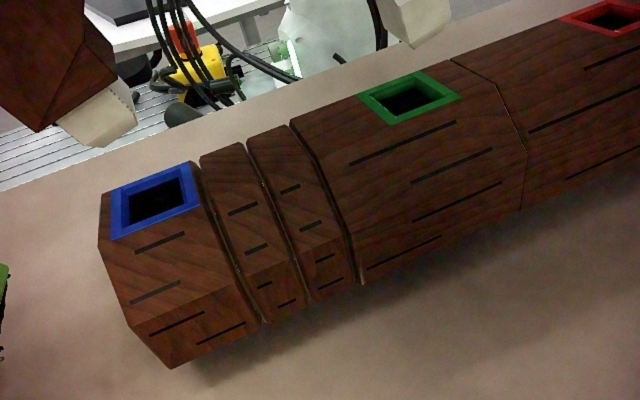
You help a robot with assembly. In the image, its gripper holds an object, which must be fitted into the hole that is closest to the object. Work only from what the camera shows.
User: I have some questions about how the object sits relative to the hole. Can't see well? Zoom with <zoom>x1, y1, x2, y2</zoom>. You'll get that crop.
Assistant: <zoom>320, 0, 510, 190</zoom>
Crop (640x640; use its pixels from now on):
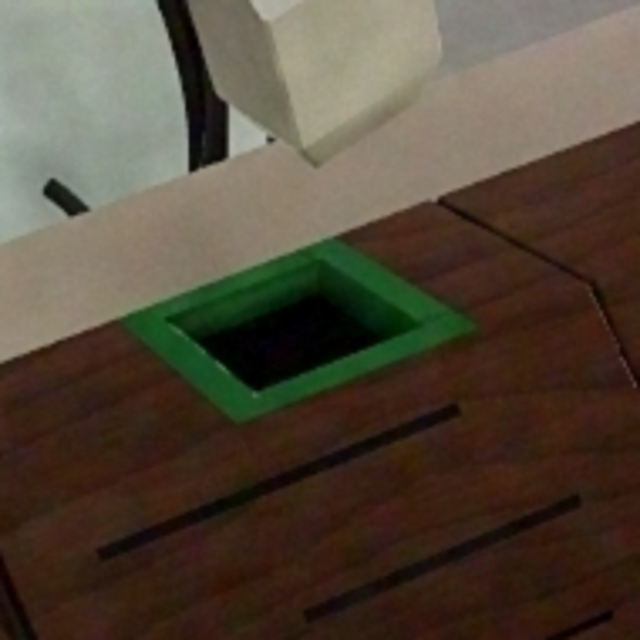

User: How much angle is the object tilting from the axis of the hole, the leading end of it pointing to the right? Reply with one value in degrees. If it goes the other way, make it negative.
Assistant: 10

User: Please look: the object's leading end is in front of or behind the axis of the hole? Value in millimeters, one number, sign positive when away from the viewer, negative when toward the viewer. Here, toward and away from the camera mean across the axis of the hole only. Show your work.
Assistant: Leading end at (334, 115), hole at (288, 322)
Gap along the axis ≈ 15.6 mm
Pushed straight in, it lands at (342, 306)
Its miss has a component of 10.5 px away from the viewer
Scale that way ≈ 6.1 px/mm
Offset = 10.5 / 6.1 = 1.7 mm
Answer: 1.7

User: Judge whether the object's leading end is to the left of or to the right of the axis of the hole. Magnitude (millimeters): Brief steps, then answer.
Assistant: Leading end at (334, 115), hole at (288, 322)
Gap along the axis ≈ 15.6 mm
Pushed straight in, it lands at (342, 306)
Its miss has a component of 54.9 px to the right
Scale that way ≈ 12.68 px/mm
Offset = 54.9 / 12.68 = 4.3 mm
Answer: 4.3 mm right

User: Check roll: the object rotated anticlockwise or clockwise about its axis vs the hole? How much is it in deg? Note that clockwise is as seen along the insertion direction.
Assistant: 1 deg anticlockwise

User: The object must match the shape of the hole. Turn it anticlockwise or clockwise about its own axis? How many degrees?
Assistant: 1 deg clockwise

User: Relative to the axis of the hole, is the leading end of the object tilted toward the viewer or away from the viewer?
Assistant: away

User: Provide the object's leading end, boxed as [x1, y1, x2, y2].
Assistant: [243, 55, 432, 179]

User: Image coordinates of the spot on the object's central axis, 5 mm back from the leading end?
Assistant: (320, 56)

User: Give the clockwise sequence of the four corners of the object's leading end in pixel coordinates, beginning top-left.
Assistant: (243, 129), (353, 55), (432, 101), (315, 179)

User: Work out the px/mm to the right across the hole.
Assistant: 12.6

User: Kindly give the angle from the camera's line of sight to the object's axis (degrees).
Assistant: 56

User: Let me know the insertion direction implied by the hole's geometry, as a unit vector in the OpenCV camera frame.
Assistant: [0.19, 0.73, 0.65]

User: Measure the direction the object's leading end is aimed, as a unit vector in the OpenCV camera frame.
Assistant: [0.38, 0.56, 0.74]

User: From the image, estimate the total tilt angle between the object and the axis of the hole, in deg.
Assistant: 16
